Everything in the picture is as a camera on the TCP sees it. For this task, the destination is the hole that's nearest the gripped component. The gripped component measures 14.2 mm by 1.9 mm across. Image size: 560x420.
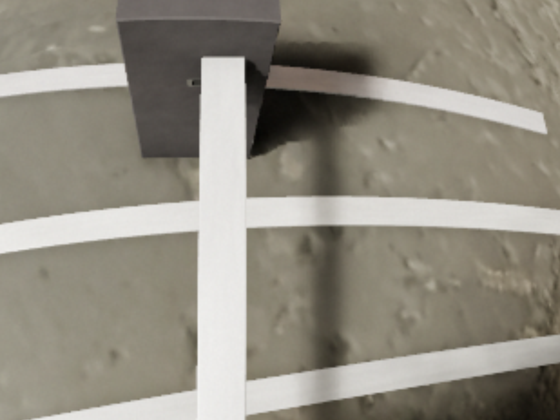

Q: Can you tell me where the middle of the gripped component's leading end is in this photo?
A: (223, 58)

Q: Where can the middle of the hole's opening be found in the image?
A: (215, 83)

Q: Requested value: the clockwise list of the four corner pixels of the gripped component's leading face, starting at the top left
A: (201, 57), (244, 57), (244, 60), (201, 60)

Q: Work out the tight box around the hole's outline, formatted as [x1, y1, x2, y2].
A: [192, 79, 238, 86]

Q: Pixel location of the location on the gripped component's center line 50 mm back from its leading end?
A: (222, 191)

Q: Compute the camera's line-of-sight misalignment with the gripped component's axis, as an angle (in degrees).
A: 55.2°

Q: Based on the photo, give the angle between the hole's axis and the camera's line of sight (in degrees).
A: 54.6°

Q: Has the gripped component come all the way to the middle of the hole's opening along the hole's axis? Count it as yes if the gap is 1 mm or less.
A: Yes

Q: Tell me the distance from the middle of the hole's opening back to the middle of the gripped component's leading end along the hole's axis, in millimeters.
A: 0.6 mm

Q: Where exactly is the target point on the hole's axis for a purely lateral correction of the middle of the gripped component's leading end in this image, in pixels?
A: (215, 84)

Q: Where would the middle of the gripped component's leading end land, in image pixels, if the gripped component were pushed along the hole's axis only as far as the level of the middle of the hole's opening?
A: (223, 57)

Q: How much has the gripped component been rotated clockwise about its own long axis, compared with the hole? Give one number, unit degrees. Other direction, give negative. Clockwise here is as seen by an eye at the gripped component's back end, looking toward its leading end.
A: -3.9

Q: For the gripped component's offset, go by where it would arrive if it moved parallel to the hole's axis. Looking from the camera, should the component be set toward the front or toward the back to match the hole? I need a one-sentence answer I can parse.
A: It should be set toward the back.

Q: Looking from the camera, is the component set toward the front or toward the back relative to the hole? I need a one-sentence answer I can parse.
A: It is set toward the front.

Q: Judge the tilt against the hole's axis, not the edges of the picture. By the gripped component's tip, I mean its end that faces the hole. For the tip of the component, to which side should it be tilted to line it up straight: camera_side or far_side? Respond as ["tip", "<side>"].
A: ["tip", "far_side"]

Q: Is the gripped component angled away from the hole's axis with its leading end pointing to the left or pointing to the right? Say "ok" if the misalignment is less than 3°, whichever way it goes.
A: ok
